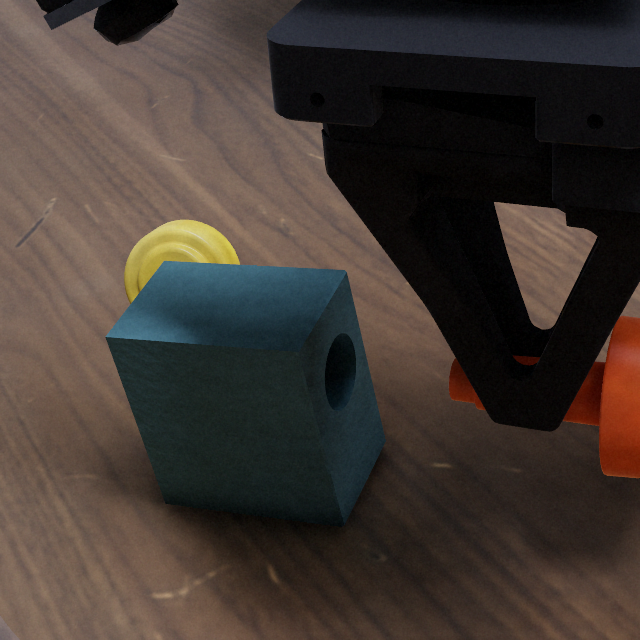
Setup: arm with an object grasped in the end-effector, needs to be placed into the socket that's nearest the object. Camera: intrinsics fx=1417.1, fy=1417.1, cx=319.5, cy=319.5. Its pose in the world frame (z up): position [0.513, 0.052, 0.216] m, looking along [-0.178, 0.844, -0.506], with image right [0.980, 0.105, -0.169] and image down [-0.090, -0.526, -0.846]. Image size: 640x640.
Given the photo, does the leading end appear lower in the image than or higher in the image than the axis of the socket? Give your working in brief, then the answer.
Leading end at (454, 378), socket at (340, 372)
Gap along the axis ≈ 31.5 mm
Pushed straight in, it lands at (323, 367)
Its miss has a component of 3.0 px toward the top of the picture
Scale that way ≈ 4.31 px/mm
Offset = 3.0 / 4.31 = 0.7 mm
Answer: higher
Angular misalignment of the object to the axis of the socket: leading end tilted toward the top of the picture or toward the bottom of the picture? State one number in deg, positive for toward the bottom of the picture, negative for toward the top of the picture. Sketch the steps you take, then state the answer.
Leading end at (454, 378)
30 mm back along its center line: (590, 392)
If it were straight, that would be at (589, 389)
The difference has a component of 3.2 px toward the bottom of the picture
At about 4.72 px/mm, that's 3.2 / 4.72 = 0.7 mm
Its tail end leans asin(0.7 / 30) = 1° that way, so its leading end points toward the top of the picture
Answer: -1
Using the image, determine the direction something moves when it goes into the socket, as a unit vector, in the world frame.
[-0.96, 0.28, 0.00]
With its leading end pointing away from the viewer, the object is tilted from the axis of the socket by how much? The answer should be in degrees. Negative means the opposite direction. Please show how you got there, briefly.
If it were straight, the object would be seen about 72° from end-on
It's seen about 76° from end-on
Its tail end leans 76 - 72 = 4° away from the viewer, so its leading end points toward the viewer
Answer: -4
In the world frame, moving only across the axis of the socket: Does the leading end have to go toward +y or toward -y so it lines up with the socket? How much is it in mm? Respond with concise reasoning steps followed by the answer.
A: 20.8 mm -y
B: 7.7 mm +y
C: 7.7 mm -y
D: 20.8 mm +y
Move toward the bottom of the picture ≈ 0.7 mm, along [-0.16, -0.56, -0.81]
Move away from the viewer ≈ 10.4 mm, along [0.23, 0.78, -0.59]
y: 0.7 × -0.56 + 10.4 × 0.78 = 7.7 mm
Answer: B
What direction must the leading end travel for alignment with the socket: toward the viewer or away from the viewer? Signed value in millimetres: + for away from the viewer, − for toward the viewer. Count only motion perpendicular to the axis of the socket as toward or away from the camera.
10.4
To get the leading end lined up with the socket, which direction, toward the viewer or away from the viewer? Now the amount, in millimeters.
10.4 mm away
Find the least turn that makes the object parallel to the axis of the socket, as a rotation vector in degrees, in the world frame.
[-1, -3, -3]
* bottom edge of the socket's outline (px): (337, 411)
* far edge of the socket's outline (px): (355, 373)
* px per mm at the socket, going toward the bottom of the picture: 4.2
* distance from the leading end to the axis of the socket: 10.4 mm
